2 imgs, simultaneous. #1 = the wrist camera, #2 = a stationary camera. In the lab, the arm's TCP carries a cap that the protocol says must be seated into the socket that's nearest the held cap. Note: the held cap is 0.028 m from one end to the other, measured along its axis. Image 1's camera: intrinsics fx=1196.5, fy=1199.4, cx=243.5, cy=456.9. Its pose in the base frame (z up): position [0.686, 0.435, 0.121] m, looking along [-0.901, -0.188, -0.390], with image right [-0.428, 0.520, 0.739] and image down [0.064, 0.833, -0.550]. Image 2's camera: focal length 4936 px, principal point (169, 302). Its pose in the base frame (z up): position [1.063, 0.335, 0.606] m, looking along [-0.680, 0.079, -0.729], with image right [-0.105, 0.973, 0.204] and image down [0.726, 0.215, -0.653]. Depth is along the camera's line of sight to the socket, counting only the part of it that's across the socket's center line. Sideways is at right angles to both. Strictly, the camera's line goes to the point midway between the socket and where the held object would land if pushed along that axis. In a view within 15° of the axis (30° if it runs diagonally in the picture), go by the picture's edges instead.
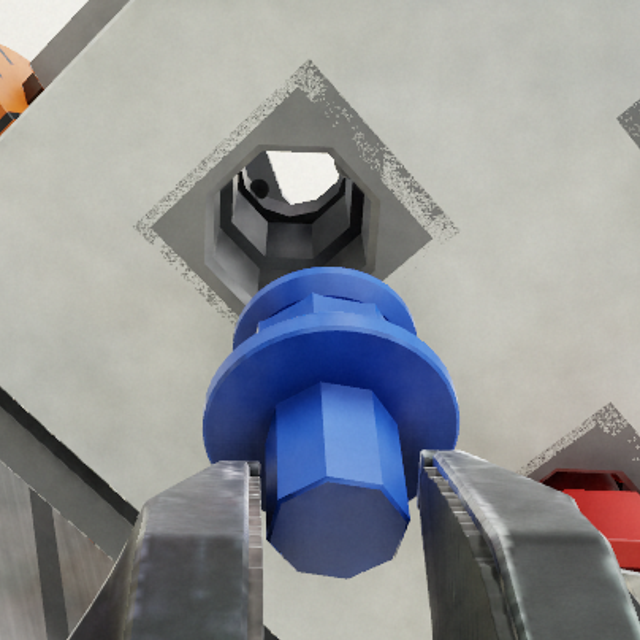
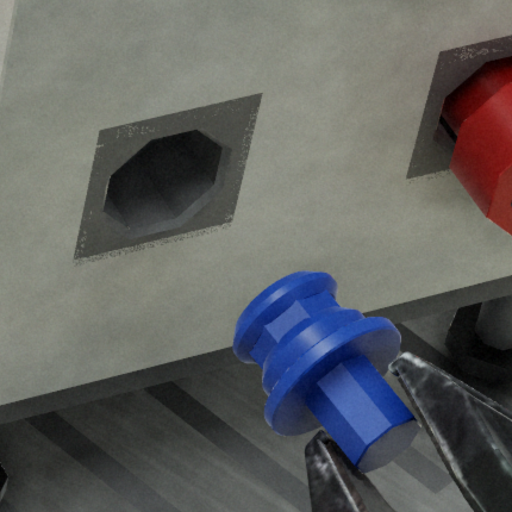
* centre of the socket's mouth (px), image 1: (292, 232)
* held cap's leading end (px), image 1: (323, 334)
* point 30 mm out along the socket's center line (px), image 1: (291, 323)
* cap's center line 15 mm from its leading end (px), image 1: (330, 430)
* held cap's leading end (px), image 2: (275, 305)
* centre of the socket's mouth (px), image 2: (165, 182)
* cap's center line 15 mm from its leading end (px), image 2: (335, 380)
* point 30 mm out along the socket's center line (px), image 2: (257, 321)
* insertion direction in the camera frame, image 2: [-0.44, -0.69, 0.58]
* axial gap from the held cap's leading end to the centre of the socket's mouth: 28.9 mm
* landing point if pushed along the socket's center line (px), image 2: (187, 171)
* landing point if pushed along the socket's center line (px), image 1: (319, 245)
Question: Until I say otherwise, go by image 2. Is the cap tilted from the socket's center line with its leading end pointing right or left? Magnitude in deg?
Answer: 5° left
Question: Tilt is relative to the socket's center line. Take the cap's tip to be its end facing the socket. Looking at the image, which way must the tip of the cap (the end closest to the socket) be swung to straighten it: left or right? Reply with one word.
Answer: right
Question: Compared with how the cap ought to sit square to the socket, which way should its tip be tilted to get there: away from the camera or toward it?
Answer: Away from the camera
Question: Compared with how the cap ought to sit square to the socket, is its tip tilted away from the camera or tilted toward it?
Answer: Toward it
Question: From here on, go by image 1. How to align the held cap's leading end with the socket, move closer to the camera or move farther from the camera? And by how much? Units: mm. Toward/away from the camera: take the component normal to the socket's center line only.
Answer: 1.7 mm closer
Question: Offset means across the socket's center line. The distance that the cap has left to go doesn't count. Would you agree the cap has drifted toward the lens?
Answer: No
